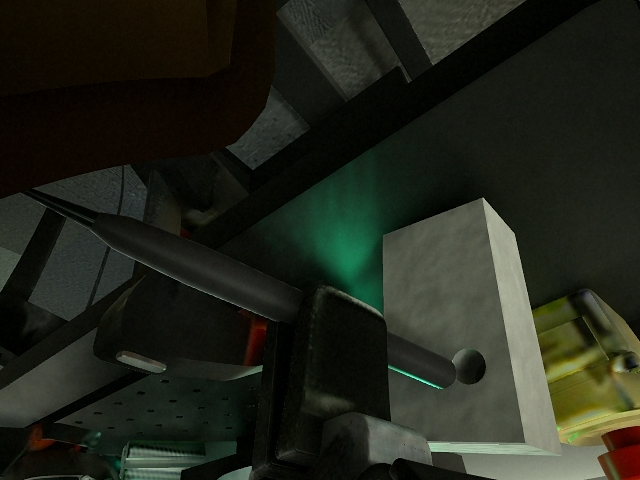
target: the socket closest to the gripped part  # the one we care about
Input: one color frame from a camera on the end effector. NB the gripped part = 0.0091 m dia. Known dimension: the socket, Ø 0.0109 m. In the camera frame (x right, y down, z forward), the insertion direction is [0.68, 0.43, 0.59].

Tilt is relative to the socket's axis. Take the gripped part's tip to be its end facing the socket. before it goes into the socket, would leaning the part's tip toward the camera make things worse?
yes

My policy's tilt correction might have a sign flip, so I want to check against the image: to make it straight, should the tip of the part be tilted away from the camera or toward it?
The tip should be tilted away from the camera.

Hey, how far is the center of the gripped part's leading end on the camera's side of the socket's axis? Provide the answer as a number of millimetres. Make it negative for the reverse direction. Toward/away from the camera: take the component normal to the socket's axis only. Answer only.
-2.3

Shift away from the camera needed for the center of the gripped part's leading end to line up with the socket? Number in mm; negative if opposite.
-2.3

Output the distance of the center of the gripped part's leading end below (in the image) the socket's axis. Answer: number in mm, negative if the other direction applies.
5.2

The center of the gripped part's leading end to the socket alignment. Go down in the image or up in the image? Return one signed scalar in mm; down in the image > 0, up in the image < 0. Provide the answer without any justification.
-5.2
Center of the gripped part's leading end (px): (447, 375)
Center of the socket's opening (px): (468, 366)
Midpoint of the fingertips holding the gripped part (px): (326, 317)
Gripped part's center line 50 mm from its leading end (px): (314, 317)
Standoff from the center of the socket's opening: 5.1 mm
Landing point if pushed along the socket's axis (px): (455, 378)
